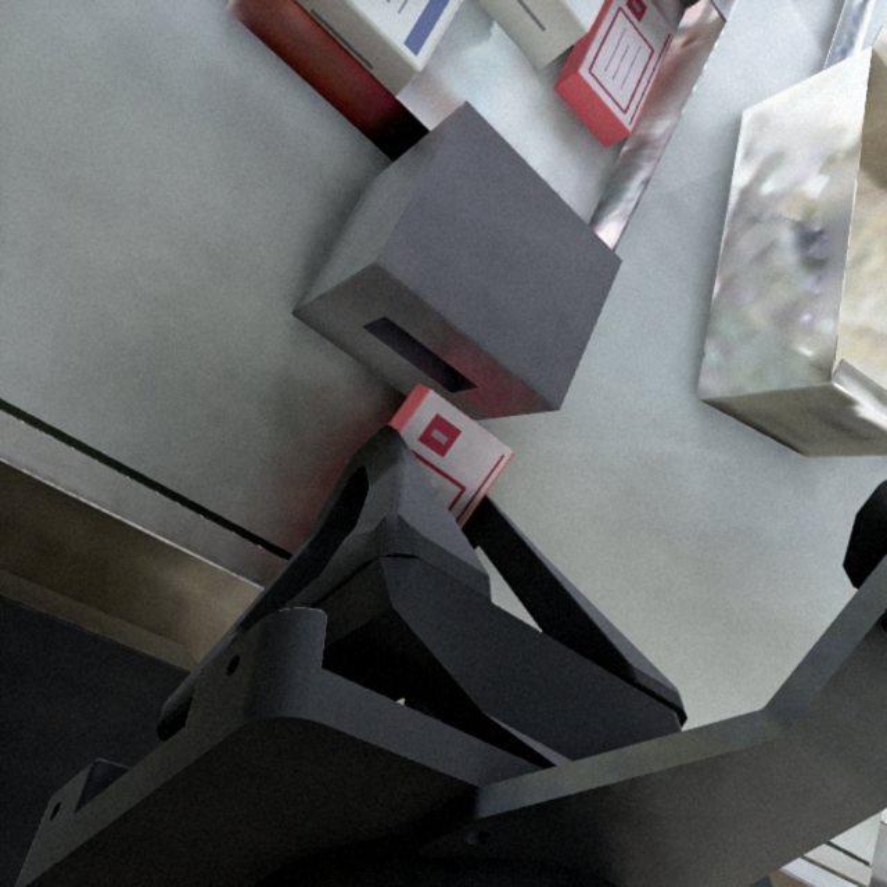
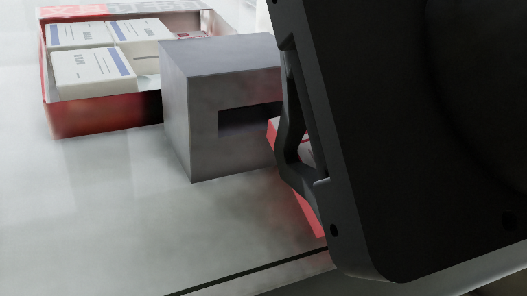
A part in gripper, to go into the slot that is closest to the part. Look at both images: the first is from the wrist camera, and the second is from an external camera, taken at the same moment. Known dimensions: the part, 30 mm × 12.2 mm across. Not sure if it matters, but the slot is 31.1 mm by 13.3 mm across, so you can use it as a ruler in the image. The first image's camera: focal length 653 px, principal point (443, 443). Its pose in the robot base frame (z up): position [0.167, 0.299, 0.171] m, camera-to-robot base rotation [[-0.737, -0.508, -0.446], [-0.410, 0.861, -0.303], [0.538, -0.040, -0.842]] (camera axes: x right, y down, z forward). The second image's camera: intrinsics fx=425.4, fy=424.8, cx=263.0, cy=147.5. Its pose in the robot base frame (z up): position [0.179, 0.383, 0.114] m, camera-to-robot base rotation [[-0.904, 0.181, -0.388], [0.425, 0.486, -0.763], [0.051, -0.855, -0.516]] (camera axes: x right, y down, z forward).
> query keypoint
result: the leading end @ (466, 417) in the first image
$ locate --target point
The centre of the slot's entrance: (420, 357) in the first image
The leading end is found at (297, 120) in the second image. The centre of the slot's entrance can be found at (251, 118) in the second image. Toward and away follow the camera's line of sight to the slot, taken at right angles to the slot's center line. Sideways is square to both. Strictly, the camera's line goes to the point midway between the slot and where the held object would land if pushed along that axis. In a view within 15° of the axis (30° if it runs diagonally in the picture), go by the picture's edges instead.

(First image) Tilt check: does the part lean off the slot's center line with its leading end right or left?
right

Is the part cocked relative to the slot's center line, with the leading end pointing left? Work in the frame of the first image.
no

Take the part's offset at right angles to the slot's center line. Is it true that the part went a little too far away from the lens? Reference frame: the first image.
Yes

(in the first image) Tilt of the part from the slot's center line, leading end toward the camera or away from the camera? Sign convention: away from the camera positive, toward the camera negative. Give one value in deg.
-18

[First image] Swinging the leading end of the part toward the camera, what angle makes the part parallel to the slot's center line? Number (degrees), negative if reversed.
-18

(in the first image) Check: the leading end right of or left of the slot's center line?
right

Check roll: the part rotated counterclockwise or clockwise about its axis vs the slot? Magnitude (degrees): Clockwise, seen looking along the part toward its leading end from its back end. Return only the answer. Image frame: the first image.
counterclockwise, 7 degrees
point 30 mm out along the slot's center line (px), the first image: (368, 459)
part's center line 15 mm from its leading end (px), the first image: (434, 462)
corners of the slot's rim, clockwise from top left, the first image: (361, 326), (385, 315), (479, 387), (451, 392)
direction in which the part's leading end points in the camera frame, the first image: [0.58, -0.81, 0.00]
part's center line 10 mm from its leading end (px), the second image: (307, 136)
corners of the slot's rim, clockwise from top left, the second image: (217, 110), (283, 100), (281, 126), (218, 137)
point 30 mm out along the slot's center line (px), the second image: (282, 152)
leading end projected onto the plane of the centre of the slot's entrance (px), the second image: (292, 115)
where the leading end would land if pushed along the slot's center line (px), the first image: (474, 401)
